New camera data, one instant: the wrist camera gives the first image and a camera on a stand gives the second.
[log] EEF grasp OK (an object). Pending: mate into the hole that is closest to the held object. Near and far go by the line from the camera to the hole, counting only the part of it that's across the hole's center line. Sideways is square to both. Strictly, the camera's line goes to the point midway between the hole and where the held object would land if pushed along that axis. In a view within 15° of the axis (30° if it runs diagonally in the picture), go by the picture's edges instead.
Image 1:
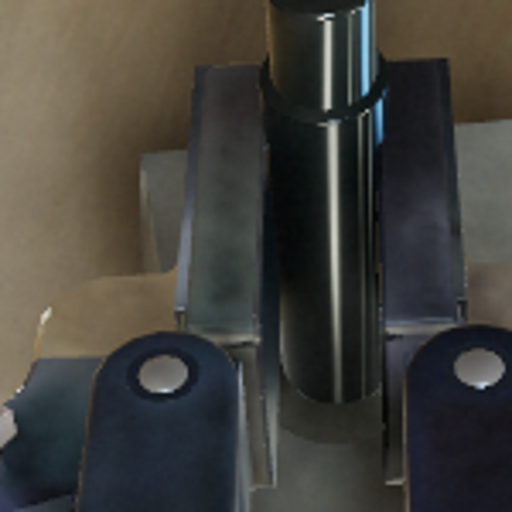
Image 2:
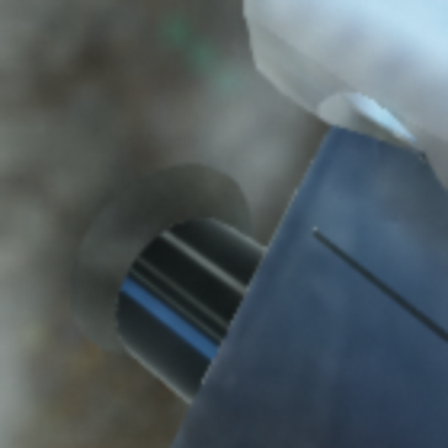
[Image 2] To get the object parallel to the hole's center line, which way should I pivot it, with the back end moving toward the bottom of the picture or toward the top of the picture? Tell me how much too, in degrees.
6 degrees down
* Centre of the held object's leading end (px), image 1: (337, 359)
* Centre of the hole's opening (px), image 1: (332, 382)
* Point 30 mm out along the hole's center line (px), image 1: (347, 189)
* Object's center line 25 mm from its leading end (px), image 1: (330, 211)
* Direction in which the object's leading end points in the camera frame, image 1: [0.04, 0.68, 0.73]
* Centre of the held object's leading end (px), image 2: (177, 291)
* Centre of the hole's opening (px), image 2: (161, 266)
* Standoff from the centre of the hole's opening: 3 mm
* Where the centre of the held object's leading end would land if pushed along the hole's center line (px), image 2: (156, 270)
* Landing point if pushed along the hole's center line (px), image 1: (336, 379)
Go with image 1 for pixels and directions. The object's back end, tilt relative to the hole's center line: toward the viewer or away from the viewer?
Toward
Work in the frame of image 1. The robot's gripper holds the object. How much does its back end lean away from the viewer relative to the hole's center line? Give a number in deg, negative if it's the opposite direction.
-5
